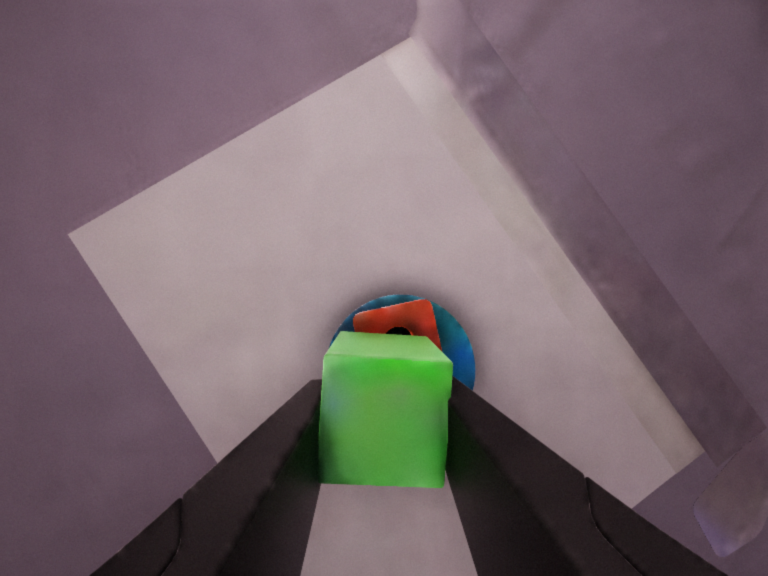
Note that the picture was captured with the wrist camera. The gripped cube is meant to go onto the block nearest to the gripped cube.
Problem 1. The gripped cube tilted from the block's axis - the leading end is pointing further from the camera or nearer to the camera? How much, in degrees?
nearer, 4°

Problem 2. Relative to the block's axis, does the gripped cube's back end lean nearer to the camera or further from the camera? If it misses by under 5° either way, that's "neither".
neither

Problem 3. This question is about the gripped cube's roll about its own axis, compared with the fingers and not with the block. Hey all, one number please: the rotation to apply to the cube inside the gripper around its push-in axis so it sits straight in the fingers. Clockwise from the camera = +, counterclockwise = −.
-5°

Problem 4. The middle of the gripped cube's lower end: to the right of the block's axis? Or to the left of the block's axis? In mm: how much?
left, 8 mm

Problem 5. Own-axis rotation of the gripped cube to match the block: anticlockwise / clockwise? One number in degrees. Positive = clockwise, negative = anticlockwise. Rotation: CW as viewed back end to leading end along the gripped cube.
-16

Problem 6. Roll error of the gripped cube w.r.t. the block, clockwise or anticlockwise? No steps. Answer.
clockwise
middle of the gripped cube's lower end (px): [381, 377]
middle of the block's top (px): [405, 374]
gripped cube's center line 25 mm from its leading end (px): [384, 418]
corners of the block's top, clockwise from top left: [350, 314], [431, 297], [461, 434], [379, 454]
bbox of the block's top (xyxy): [350, 297, 461, 454]
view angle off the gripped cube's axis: 20°
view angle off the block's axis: 16°
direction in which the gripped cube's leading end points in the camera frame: [-0.04, -0.02, 1.00]
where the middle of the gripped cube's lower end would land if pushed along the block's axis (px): [381, 375]
